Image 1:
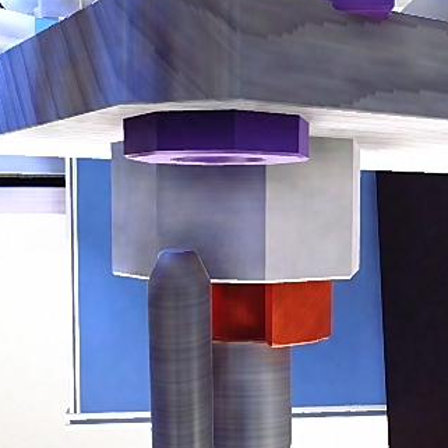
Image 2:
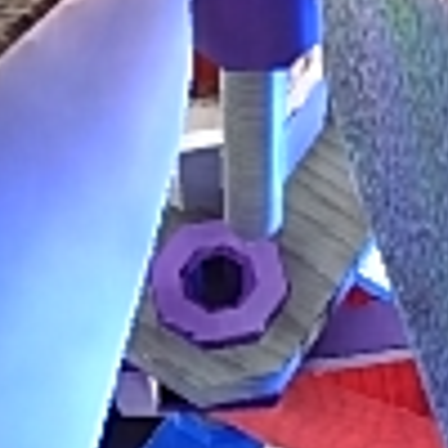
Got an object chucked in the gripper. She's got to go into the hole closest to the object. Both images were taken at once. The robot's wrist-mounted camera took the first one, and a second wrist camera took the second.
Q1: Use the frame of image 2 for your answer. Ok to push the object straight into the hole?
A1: Not yet. Tilt the object's back end 5° nearer to the camera, pivoting on its leading end. Move the object 4.4 mm to the left and 2.9 mm nearer to the camera. Then push it straight in.
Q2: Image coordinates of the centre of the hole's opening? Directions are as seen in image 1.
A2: (218,159)
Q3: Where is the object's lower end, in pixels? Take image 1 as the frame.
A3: (178,250)
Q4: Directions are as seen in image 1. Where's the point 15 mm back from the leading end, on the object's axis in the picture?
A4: (181,383)
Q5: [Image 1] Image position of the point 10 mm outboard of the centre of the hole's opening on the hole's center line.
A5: (218,255)
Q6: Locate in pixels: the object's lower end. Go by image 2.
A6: (252,230)
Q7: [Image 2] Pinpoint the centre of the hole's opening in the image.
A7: (218,278)
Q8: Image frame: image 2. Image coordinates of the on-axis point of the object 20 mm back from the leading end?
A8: (253,144)
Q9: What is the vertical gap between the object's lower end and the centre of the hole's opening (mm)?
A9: 9.6
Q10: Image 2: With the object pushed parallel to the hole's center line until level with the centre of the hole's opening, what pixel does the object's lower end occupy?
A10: (251,258)
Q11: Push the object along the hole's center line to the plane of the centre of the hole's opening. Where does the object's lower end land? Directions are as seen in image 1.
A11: (177,161)
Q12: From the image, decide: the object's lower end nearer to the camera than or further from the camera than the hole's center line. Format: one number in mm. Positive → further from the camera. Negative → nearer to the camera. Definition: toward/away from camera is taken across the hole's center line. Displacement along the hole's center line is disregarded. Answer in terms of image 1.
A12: +3.2
